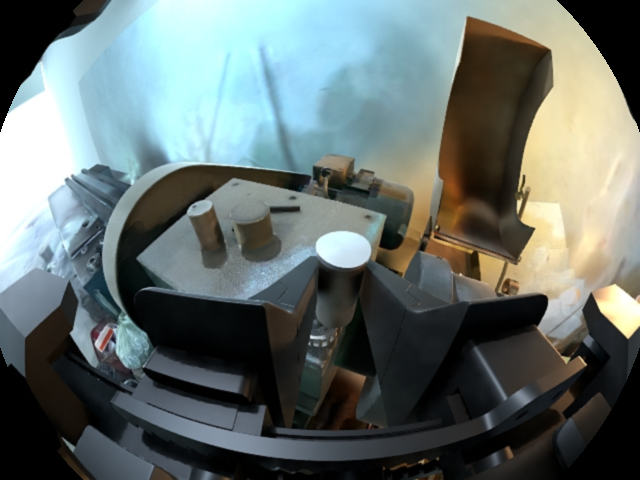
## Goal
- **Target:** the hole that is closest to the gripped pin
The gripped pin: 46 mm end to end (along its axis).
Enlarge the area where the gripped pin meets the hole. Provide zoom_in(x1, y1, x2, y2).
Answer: zoom_in(270, 220, 420, 370)
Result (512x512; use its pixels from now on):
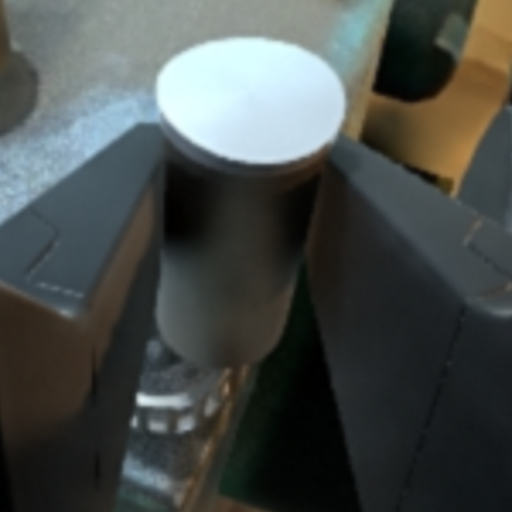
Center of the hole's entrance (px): (161, 342)
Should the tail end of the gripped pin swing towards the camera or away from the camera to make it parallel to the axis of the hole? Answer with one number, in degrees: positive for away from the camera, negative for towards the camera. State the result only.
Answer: -4
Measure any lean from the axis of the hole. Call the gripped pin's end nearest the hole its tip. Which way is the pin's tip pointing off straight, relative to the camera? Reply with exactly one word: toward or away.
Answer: toward
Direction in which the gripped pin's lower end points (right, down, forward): [-0.03, 0.78, 0.63]
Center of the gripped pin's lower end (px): (220, 316)
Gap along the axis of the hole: 12 mm
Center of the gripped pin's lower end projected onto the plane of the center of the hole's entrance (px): (216, 351)
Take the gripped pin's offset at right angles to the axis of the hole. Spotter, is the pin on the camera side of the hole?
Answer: Yes
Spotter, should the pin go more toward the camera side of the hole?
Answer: No
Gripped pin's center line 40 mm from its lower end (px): (246, 128)
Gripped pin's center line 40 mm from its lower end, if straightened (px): (239, 146)
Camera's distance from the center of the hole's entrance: 13.6 cm
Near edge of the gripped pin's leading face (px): (219, 371)
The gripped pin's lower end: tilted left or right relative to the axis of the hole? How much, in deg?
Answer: Left, 1°
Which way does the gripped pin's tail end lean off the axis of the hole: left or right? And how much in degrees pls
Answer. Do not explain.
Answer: Right, 1°
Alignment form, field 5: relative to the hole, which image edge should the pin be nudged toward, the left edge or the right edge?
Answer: Left edge
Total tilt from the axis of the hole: 4°
